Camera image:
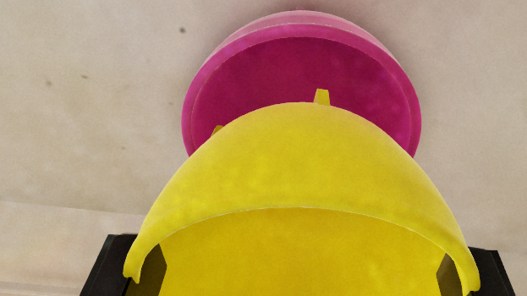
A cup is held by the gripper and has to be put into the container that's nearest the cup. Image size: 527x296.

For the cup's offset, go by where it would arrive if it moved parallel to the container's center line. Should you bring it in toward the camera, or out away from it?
In toward the camera
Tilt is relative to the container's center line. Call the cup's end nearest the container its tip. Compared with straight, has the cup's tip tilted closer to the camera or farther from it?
Closer to the camera.
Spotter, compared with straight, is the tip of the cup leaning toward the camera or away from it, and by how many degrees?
Toward the camera, 5°
